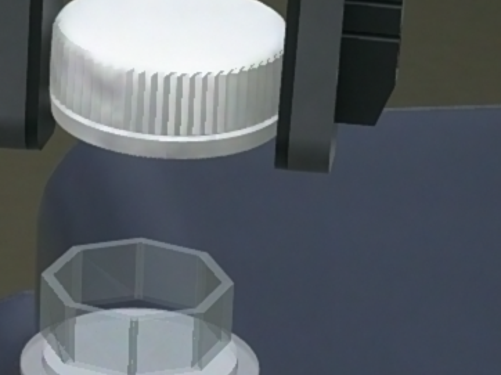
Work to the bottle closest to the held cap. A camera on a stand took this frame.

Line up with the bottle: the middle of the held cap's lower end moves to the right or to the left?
left
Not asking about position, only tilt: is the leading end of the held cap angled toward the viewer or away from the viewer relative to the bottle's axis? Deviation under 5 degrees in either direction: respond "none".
none
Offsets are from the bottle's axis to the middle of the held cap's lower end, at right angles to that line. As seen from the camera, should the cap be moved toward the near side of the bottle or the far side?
far
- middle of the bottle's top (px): (136, 279)
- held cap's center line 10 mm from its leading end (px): (172, 37)
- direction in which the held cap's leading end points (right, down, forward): [-0.05, 0.89, 0.45]
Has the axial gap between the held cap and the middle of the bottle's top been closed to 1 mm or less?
no
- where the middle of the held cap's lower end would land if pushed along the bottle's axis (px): (160, 290)
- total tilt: 1.1 degrees
